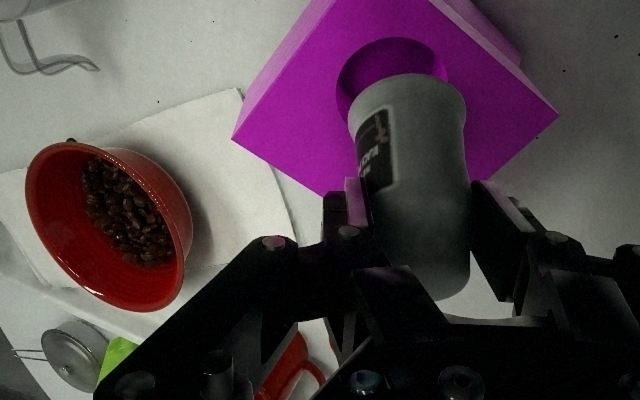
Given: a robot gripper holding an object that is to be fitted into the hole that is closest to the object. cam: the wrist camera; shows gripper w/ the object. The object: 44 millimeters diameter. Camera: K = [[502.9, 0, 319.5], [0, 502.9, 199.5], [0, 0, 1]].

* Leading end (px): [405, 116]
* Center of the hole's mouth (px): [391, 93]
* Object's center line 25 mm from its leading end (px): [410, 168]
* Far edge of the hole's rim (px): [404, 140]
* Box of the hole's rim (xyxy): [335, 37, 448, 142]
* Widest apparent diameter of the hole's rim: 114 px
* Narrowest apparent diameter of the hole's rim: 103 px
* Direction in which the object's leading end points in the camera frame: [0.02, -0.83, 0.56]
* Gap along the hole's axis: 25 mm
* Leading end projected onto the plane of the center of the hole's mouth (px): [398, 90]
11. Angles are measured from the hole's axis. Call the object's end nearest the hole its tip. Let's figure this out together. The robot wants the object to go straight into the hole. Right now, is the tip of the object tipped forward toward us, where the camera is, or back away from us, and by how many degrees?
Forward toward us, 20 degrees.
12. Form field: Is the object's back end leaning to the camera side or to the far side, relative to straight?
The back end leans 20° to the far side.
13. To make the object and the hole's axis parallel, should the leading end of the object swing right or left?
Left
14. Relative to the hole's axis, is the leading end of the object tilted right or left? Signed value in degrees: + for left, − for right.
-7
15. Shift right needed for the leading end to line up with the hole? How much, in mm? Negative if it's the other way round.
-3
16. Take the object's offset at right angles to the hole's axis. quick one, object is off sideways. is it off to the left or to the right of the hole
to the right
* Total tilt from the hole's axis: 21°
